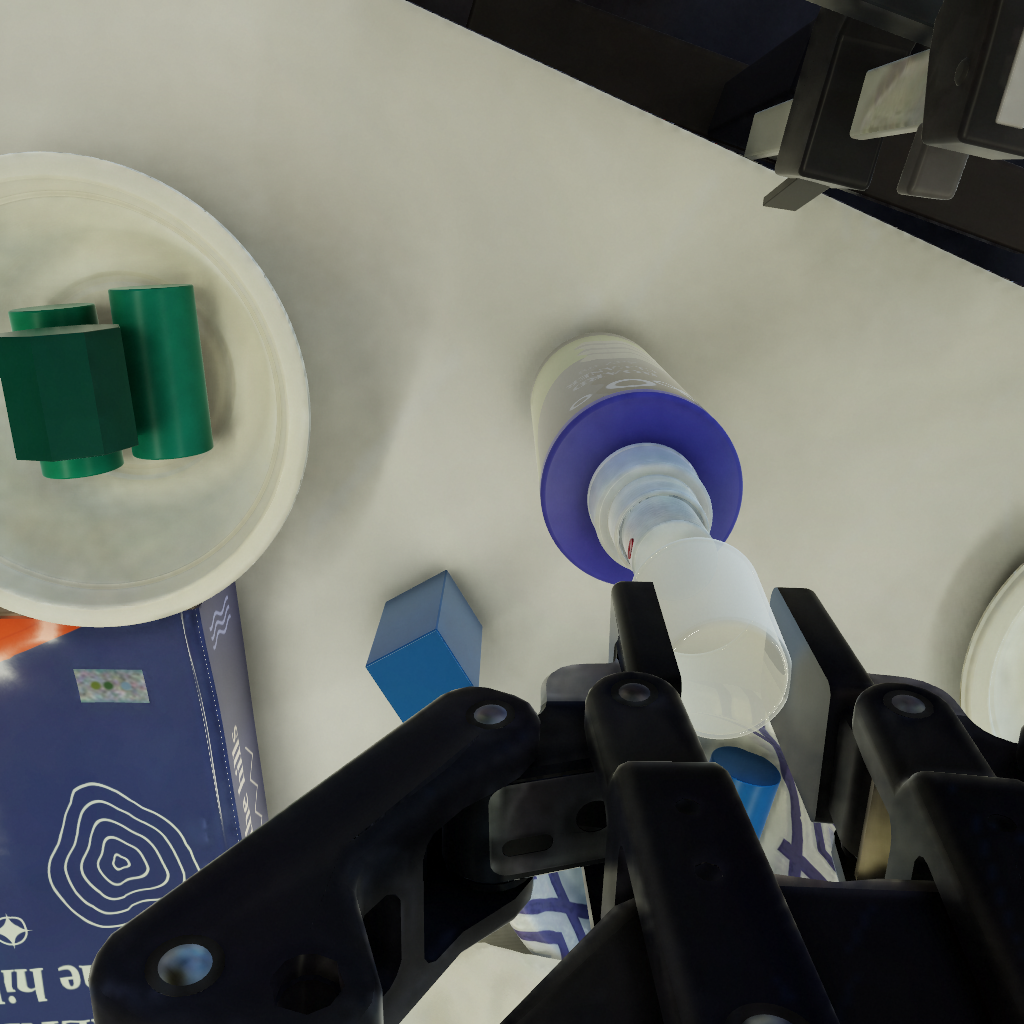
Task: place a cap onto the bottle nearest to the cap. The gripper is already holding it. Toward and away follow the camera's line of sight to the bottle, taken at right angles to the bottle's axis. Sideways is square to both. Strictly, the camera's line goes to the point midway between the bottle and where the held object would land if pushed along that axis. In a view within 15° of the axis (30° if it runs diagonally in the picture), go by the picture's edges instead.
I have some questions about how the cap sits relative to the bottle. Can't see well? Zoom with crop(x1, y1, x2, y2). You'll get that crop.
crop(530, 450, 830, 750)
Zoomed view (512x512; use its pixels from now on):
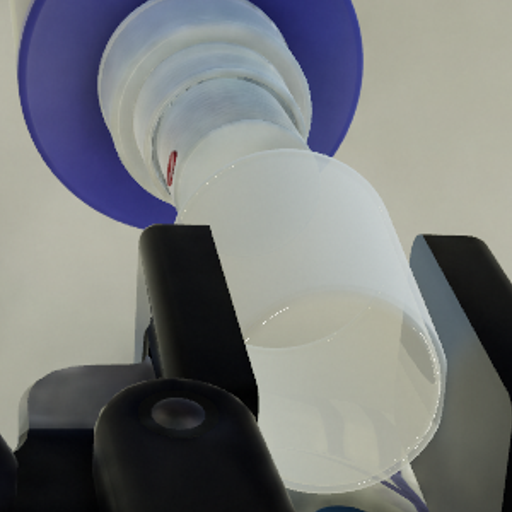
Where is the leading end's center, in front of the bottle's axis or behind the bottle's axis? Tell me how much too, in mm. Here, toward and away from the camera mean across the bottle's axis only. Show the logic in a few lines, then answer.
Leading end at x=280, y=253, bottle at x=248, y=191
Gap along the axis ≈ 14.9 mm
Pushed straight on, it lands at x=258, y=206
Its miss has a component of 17.6 px away from the viewer
Scale that way ≈ 7.96 px/mm
Offset = 17.6 / 7.96 = 2.2 mm
Final answer: 2.2 mm behind
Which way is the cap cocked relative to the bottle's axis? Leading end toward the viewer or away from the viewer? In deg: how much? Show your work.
Leading end at x=280, y=253
30 mm back along its center line: x=329, y=388
If it were straight, that would be at x=337, y=374
The difference has a component of 9.9 px away from the viewer
At about 9.81 px/mm, that's 9.9 / 9.81 = 1.0 mm
Its tail end leans asin(1.0 / 30) = 2° that way, so its leading end points toward the viewer
Final answer: 2 degrees toward
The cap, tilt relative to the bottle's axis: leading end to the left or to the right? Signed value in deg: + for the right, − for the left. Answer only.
2
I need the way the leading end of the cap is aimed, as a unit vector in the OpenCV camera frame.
[0.02, -0.33, 0.94]
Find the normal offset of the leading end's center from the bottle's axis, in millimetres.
2.2
